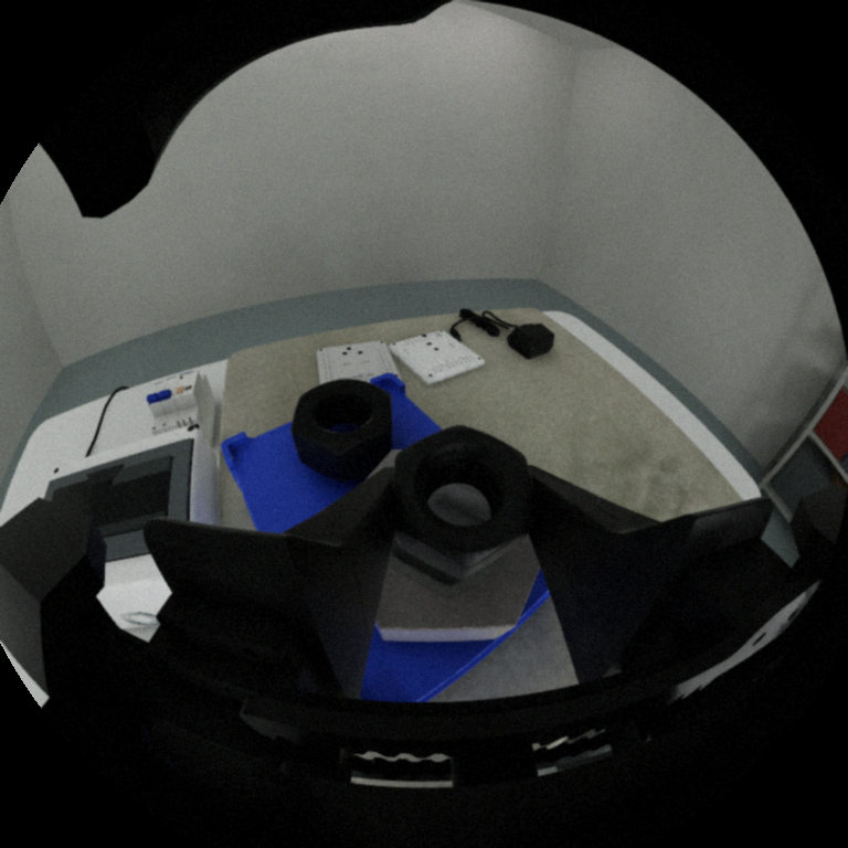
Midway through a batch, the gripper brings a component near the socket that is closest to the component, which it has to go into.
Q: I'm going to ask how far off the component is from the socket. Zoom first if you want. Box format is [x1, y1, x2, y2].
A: [310, 430, 550, 670]
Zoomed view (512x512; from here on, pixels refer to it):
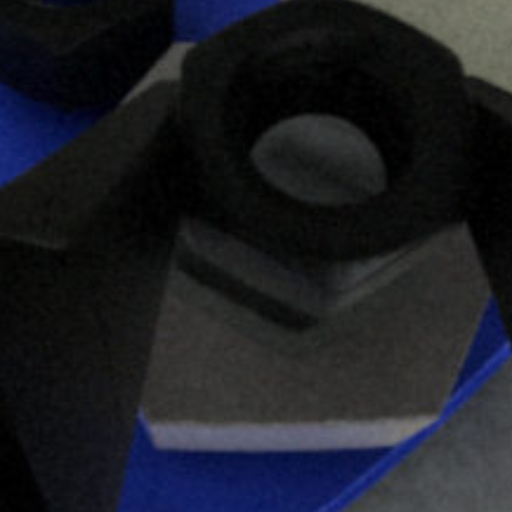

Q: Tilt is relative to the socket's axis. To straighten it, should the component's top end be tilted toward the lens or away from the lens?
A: Away from the lens, 10.9 degrees.

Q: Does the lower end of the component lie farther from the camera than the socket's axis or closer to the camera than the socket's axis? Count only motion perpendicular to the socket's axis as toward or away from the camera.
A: Closer

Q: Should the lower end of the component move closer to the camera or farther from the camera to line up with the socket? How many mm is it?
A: Farther, 4.4 mm
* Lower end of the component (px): [313, 185]
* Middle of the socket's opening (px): [290, 210]
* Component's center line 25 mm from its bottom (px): [329, 124]

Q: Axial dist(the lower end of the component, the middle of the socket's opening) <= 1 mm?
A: No
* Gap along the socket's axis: 18.9 mm
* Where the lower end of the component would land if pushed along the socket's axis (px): [297, 232]
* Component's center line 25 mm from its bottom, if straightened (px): [340, 98]
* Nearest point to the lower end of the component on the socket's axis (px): [304, 160]
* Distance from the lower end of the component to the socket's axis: 5.1 mm
